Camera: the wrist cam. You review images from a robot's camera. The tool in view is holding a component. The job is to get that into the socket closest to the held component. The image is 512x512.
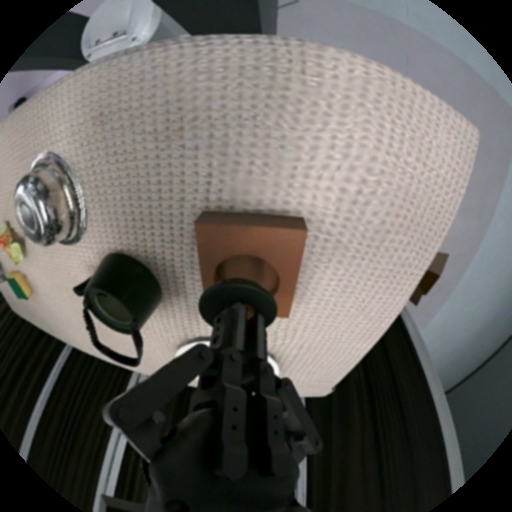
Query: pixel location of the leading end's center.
[238, 300]

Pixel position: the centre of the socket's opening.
[246, 282]

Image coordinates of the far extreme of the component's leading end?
[235, 319]

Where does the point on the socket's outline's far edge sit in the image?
[242, 304]

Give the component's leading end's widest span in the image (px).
61 px

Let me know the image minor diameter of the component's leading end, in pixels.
42 px

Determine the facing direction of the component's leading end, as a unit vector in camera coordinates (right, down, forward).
[0.00, -0.57, 0.82]

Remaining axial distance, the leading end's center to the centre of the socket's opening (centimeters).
2.90 cm

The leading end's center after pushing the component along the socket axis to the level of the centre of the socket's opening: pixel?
[242, 277]

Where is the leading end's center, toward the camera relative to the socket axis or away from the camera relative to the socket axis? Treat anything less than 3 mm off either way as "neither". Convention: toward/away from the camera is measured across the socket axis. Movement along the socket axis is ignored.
Toward

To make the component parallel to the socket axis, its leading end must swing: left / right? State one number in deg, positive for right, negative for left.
3
